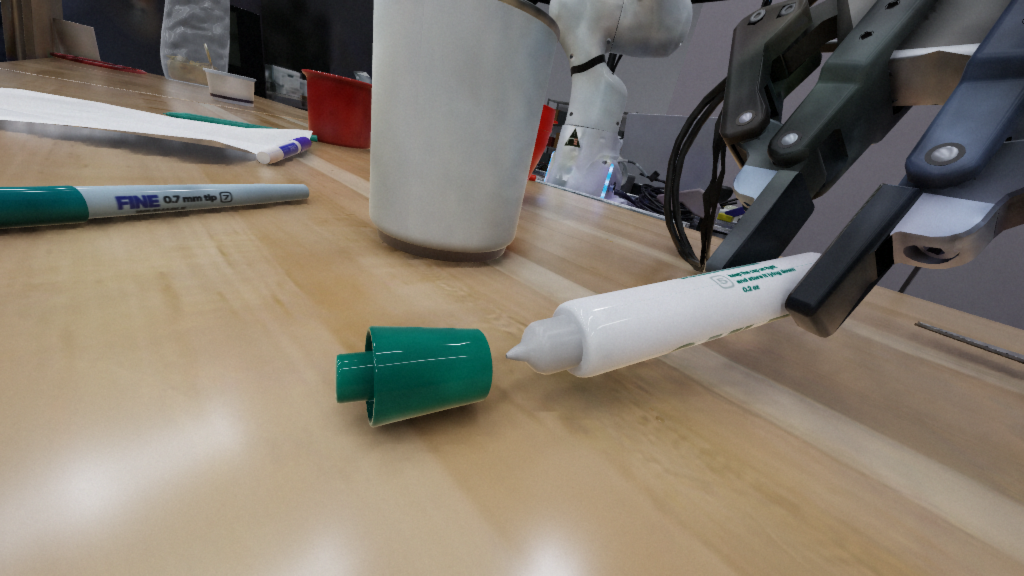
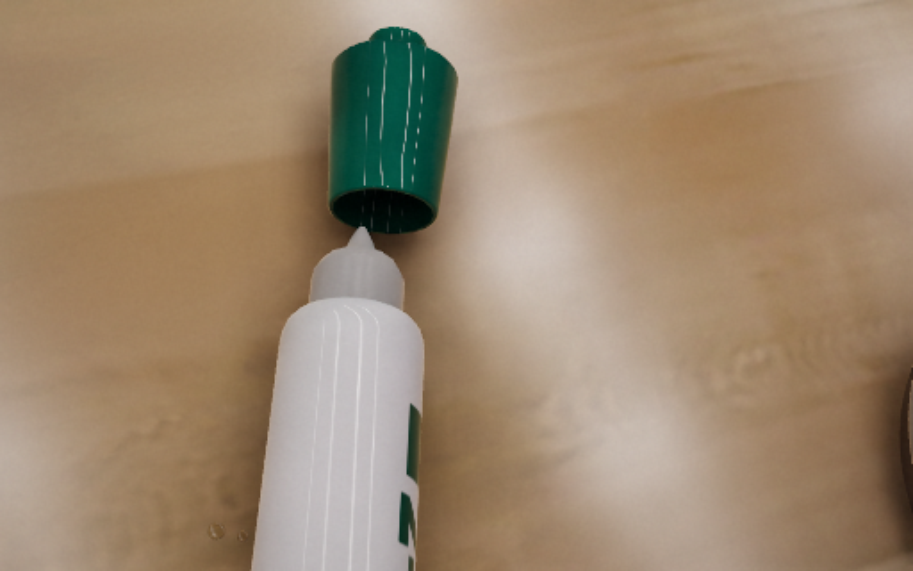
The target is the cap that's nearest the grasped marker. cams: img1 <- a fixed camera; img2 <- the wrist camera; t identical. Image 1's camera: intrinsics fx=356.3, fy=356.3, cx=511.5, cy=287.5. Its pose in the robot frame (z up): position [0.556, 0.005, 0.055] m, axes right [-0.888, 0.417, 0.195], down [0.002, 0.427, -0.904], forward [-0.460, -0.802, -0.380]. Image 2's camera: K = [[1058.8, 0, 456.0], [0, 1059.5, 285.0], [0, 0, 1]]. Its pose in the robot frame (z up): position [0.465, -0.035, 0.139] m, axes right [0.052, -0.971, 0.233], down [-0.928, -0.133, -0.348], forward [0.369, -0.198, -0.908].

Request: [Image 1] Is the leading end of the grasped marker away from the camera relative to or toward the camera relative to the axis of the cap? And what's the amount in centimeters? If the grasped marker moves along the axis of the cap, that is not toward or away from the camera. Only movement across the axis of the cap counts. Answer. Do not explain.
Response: 0.5 cm toward
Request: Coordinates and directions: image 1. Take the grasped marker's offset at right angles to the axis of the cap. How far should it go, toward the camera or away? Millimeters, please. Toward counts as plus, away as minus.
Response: -5 mm
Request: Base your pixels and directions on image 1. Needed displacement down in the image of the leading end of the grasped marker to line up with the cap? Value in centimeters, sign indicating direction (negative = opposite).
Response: 0.1
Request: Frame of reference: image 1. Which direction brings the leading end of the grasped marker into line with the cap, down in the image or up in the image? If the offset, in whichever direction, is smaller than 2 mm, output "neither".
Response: neither
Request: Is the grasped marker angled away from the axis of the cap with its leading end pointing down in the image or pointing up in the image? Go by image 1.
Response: down
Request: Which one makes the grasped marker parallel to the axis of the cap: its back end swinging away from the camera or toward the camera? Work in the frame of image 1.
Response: away
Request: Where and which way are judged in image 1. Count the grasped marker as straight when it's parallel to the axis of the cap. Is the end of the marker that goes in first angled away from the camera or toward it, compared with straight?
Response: away
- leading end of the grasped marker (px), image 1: (506, 356)
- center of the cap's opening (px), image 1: (478, 363)
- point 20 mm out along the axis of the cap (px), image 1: (556, 355)
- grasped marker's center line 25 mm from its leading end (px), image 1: (604, 331)
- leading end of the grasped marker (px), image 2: (362, 228)
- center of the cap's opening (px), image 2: (383, 212)
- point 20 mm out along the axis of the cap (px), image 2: (371, 352)
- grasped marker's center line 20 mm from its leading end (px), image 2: (351, 364)
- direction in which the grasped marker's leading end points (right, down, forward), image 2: [0.02, -0.85, 0.53]
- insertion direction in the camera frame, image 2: [0.05, -0.93, 0.37]
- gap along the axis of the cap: 0.5 cm
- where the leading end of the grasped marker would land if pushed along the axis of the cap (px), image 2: (365, 197)
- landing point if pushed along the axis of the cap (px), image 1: (486, 358)
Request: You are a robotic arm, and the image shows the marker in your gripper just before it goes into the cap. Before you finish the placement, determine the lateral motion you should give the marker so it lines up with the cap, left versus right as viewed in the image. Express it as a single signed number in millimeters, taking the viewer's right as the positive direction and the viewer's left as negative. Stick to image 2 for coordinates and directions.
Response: +3 mm
